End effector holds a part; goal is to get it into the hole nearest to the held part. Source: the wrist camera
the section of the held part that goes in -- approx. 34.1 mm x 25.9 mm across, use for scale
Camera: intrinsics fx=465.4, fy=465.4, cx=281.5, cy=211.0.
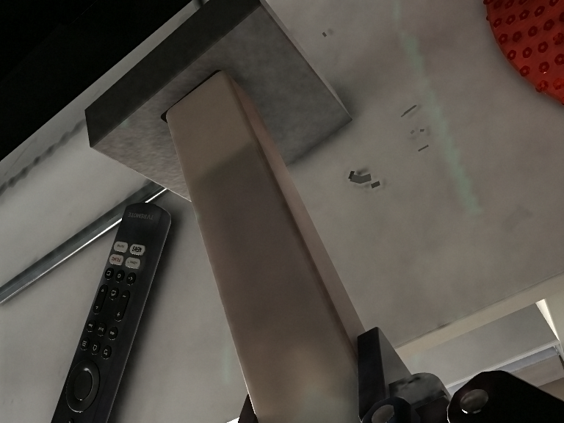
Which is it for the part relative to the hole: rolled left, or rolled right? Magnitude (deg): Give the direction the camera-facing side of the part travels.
Right, 3 deg

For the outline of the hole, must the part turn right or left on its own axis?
Left

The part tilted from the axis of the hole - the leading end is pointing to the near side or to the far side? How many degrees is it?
Far side, 1 deg

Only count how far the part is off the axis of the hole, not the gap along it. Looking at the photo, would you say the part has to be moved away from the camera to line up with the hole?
Yes

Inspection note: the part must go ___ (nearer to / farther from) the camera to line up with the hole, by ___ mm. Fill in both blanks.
Farther from, 5.1 mm

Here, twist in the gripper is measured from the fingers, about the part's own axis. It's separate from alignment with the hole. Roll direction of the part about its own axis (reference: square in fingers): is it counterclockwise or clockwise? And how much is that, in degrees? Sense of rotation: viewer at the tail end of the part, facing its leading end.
0 deg
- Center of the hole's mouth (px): (207, 109)
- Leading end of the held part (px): (210, 105)
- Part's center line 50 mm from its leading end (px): (239, 185)
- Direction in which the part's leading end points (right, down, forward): [-0.32, -0.76, 0.57]
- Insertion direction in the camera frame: [-0.33, -0.77, 0.55]
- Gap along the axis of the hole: 4.0 mm
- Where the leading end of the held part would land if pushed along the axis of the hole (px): (208, 100)
